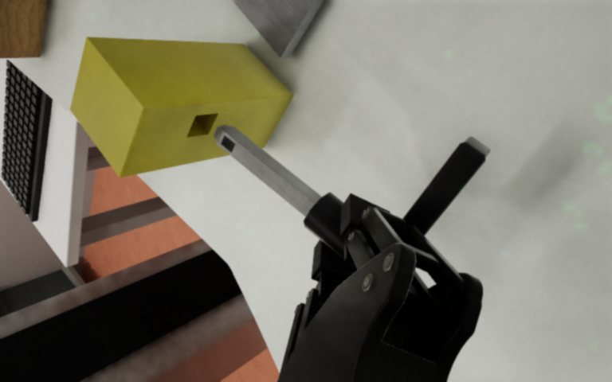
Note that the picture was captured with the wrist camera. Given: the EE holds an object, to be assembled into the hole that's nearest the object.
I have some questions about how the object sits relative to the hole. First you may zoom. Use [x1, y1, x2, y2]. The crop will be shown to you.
[150, 50, 280, 180]
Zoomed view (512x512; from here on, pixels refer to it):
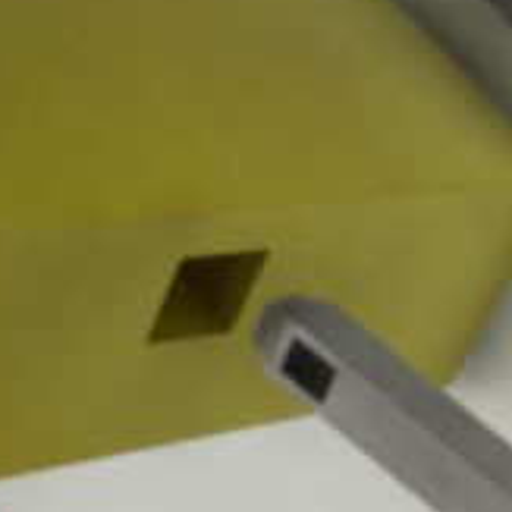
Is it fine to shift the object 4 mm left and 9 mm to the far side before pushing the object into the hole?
No. Tilt the object's rear end 9° left and 4° to the near side, pivoting on its leading end. Then make that move, and slide it straight in.
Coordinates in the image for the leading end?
(272, 315)
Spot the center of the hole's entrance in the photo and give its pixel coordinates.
(207, 296)
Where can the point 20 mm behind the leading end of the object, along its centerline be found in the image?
(400, 419)
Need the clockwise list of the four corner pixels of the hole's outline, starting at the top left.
(181, 258), (270, 248), (231, 332), (144, 345)
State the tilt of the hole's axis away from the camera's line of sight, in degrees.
57
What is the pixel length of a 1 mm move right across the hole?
8.3
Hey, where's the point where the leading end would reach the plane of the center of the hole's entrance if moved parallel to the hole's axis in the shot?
(207, 241)
